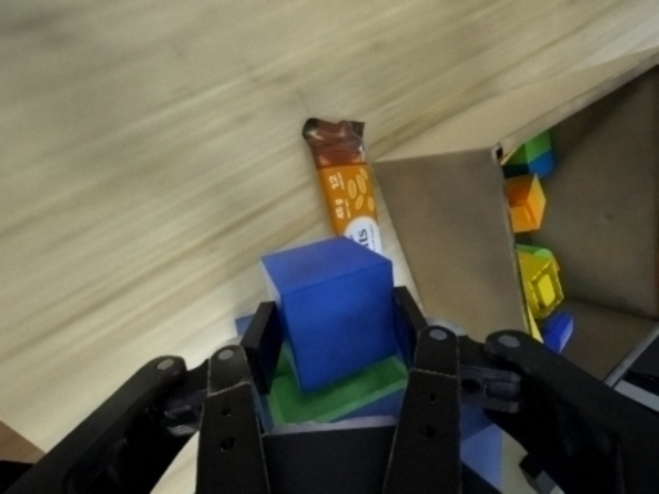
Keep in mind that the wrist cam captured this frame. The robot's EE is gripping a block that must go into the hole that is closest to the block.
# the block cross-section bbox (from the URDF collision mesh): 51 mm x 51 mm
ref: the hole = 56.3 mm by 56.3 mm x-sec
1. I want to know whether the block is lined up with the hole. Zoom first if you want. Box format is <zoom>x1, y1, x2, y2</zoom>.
<zoom>170, 190, 440, 460</zoom>
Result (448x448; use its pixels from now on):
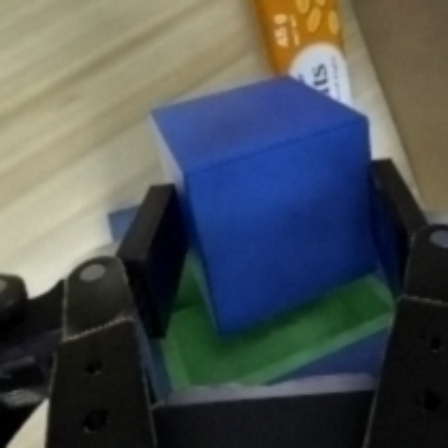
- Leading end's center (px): (270, 253)
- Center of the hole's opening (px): (260, 288)
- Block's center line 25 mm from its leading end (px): (260, 188)
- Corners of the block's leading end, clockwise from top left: (179, 239), (304, 194), (380, 271), (220, 341)
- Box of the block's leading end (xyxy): [179, 194, 380, 341]
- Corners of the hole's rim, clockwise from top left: (153, 271), (300, 222), (393, 310), (194, 398)
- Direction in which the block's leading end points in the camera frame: [0.14, 0.93, 0.33]
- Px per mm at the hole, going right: 3.3
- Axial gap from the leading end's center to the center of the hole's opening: 4 mm
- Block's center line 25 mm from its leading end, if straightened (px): (261, 184)
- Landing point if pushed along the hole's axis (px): (272, 263)

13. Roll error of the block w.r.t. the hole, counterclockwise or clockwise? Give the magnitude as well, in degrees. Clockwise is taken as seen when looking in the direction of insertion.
1° clockwise

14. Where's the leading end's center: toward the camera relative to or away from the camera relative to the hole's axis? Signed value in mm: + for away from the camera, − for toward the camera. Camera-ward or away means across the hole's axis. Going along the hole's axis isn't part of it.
12

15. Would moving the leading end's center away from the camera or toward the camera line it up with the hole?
Toward

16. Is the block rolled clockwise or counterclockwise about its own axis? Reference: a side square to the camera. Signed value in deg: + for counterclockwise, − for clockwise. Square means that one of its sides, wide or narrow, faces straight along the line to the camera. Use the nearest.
17

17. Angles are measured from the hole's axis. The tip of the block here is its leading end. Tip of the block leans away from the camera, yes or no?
Yes

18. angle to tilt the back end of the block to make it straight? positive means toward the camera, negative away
-5°

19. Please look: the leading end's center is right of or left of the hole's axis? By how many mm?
5 mm right
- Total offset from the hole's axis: 13 mm
